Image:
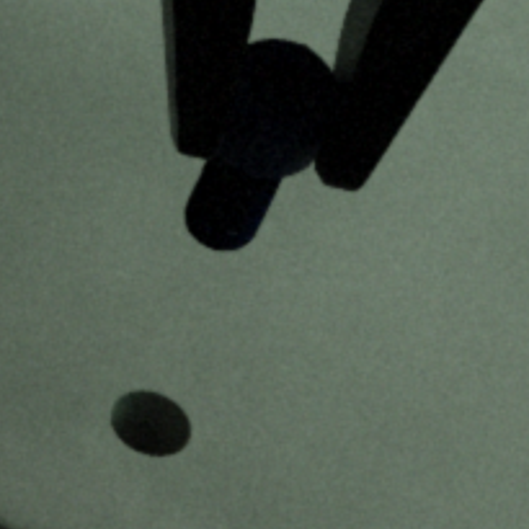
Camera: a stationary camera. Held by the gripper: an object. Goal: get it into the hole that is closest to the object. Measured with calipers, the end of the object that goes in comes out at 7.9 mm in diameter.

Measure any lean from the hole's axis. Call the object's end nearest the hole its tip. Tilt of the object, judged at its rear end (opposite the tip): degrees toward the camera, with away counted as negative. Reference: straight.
13.2°

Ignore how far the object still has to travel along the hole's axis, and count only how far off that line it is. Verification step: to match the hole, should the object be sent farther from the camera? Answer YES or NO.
YES

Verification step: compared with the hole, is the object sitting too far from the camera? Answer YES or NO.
NO

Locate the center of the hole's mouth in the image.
(150, 422)

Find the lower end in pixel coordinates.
(220, 221)

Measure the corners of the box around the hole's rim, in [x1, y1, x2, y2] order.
[111, 391, 189, 455]

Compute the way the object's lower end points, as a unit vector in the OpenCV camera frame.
[-0.21, 0.46, 0.86]

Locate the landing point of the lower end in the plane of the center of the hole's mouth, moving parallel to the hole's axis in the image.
(129, 428)

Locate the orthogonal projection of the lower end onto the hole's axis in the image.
(241, 216)
